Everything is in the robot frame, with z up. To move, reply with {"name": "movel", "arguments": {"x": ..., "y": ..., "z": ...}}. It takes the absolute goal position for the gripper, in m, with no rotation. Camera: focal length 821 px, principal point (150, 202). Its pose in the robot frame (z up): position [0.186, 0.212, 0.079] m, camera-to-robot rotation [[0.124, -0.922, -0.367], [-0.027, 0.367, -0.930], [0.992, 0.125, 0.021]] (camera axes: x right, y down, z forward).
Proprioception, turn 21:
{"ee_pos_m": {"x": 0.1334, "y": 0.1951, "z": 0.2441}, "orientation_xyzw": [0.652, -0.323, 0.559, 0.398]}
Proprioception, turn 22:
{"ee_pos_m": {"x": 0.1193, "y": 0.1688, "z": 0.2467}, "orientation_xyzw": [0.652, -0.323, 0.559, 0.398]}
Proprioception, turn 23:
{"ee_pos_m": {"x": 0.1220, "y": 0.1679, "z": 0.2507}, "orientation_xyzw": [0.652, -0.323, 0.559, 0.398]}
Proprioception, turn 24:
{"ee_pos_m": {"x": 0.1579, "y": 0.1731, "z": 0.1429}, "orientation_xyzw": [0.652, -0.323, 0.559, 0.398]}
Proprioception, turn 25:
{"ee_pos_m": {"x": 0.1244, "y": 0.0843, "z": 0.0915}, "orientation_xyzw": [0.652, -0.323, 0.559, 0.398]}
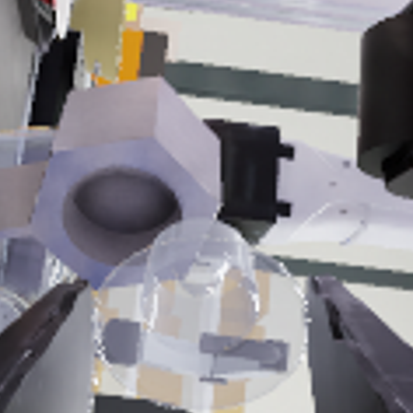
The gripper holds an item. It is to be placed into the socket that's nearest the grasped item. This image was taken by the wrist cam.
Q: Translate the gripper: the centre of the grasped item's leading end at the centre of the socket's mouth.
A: {"name": "movel", "arguments": {"x": 0.1203, "y": 0.0588, "z": 0.0750}}
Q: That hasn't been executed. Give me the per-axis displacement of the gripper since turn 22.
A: {"x": 0.0051, "y": -0.0845, "z": -0.1552}
